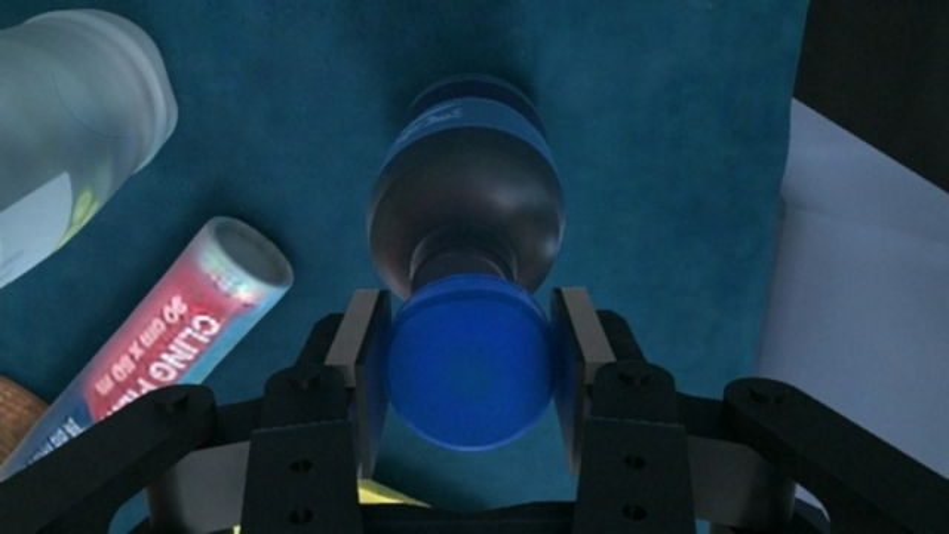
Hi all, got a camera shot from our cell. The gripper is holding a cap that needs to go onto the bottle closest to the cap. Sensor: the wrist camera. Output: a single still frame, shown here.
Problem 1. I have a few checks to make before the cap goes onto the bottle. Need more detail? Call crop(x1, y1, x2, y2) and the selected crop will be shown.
crop(320, 50, 710, 440)
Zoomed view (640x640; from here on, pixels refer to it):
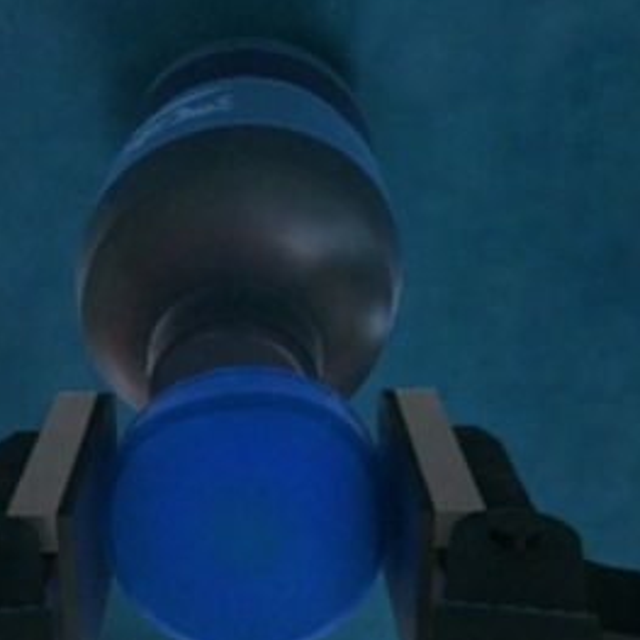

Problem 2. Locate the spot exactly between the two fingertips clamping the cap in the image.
[247, 480]

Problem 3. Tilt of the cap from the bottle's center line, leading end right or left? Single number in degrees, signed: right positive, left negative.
0

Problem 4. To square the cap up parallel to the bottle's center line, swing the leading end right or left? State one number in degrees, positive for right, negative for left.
0

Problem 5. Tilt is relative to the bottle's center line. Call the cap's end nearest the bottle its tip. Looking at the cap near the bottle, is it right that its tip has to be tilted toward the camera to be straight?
Yes

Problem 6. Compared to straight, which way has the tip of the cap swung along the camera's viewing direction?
Away from the camera

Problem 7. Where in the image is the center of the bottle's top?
[235, 402]

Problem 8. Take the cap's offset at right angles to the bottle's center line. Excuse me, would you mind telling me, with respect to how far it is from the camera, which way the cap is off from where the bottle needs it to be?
Too near the camera

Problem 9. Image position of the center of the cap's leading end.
[246, 491]

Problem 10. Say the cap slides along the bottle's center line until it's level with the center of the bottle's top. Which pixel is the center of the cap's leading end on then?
[245, 356]

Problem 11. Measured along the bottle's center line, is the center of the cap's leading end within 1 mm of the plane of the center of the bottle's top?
No
